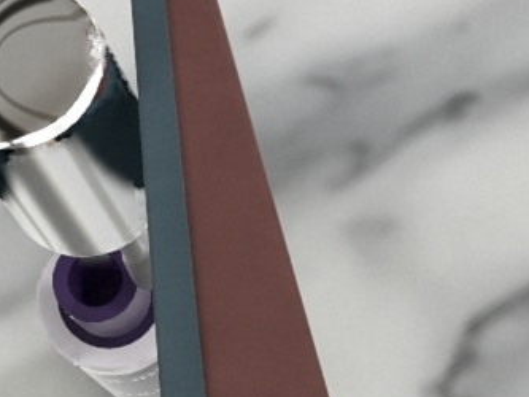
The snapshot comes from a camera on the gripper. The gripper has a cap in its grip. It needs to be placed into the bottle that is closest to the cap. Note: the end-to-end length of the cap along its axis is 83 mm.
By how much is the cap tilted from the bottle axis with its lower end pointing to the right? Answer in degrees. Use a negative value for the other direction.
+1
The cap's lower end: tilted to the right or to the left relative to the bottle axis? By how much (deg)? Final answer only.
1 degree right
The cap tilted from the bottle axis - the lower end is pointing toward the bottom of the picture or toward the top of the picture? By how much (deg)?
0 degrees
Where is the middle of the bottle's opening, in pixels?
(95, 279)
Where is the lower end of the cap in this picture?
(147, 274)
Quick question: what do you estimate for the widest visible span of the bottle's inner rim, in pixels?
56
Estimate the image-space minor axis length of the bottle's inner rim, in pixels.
54
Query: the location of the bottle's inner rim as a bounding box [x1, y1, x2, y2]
[67, 251, 122, 307]
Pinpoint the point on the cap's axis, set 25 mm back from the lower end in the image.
(119, 229)
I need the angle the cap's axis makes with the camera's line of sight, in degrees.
14
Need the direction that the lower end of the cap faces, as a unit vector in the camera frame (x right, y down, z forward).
[0.20, 0.32, 0.93]
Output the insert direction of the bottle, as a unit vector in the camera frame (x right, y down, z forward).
[0.19, 0.32, 0.93]
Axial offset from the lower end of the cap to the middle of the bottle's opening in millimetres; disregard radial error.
Unclear when looking along the axis: probably 0 to 5 mm. A side view would help.
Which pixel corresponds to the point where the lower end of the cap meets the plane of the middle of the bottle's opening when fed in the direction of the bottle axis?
(148, 275)
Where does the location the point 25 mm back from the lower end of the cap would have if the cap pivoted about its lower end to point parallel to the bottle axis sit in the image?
(121, 229)
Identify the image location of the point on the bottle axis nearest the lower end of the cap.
(94, 278)
